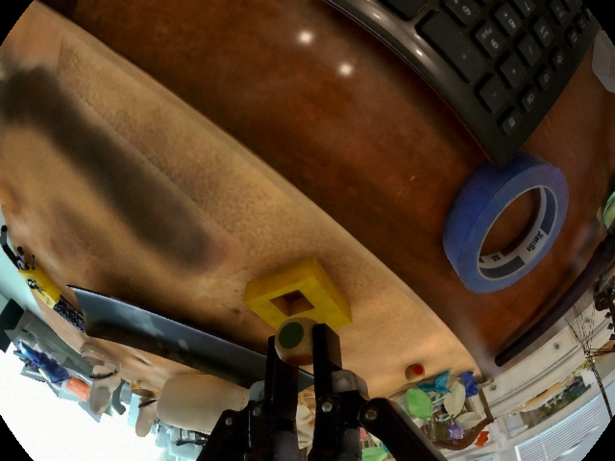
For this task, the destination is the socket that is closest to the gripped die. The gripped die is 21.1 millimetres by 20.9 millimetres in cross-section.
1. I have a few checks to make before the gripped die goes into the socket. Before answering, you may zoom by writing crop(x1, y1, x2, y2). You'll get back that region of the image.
crop(220, 230, 360, 370)
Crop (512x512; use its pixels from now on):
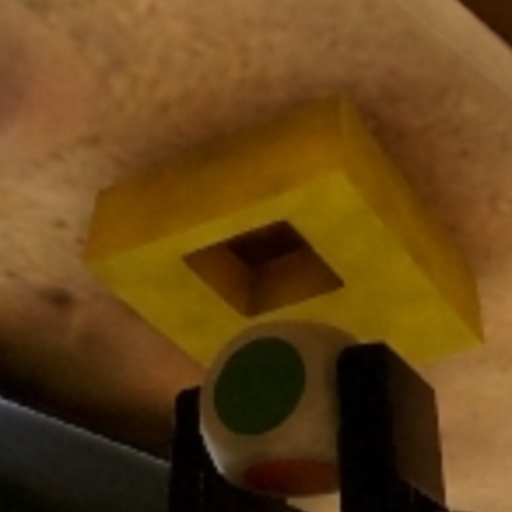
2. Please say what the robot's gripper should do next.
Swing the gripped die's back end 4 degrees towards the camera, pivoting on its leading end. Shift the gripped die 5.5 mm left and 10.6 mm away from the camera. Then guide it straight in.
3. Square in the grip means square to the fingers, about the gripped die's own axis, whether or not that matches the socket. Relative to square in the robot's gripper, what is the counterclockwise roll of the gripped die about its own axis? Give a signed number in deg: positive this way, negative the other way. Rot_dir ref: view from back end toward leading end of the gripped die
-1
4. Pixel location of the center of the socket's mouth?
[263, 272]
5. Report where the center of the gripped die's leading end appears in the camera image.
[295, 349]
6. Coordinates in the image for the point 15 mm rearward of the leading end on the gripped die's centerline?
[294, 438]
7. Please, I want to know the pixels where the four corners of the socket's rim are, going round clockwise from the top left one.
[176, 256], [285, 217], [348, 286], [245, 319]
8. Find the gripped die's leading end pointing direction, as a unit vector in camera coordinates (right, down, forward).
[-0.01, -0.64, 0.76]
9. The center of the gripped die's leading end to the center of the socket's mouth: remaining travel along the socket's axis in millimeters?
22.9 mm
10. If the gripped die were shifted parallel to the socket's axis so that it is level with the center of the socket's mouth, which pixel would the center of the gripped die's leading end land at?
[296, 236]
